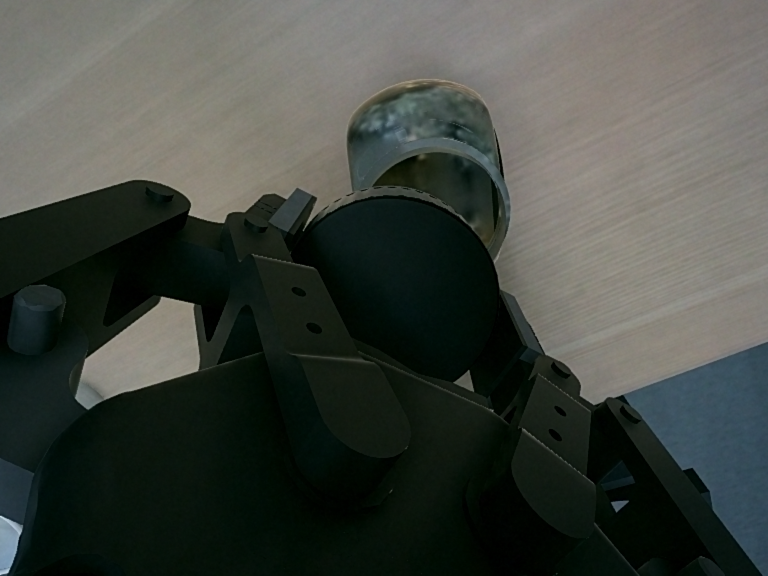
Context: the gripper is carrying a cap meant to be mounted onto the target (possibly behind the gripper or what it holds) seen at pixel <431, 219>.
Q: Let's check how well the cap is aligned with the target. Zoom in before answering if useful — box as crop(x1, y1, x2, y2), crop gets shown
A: crop(100, 90, 570, 560)
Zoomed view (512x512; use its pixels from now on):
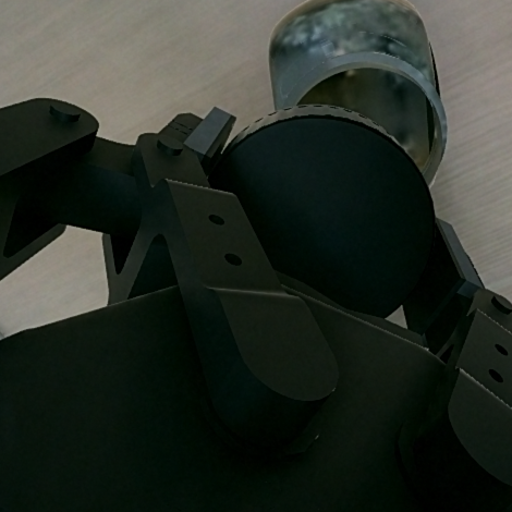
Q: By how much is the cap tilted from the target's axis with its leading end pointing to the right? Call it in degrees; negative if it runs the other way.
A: -4
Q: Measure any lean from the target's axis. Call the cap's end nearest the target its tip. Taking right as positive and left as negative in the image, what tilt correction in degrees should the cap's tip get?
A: 4°
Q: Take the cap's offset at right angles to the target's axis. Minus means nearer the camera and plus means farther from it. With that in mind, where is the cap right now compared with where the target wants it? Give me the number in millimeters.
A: +6 mm
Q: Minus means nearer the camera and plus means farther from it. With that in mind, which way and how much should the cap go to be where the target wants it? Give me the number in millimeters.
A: -6 mm
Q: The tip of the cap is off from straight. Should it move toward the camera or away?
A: toward
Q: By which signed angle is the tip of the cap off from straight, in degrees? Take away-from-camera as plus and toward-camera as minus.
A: +9°
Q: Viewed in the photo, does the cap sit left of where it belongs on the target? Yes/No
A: Yes
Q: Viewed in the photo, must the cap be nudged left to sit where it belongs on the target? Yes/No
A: No
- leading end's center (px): (313, 213)
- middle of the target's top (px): (360, 141)
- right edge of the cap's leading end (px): (419, 197)
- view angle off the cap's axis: 19 degrees
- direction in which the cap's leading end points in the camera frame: [-0.04, -0.32, 0.95]
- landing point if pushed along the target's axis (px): (313, 162)
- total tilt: 10 degrees
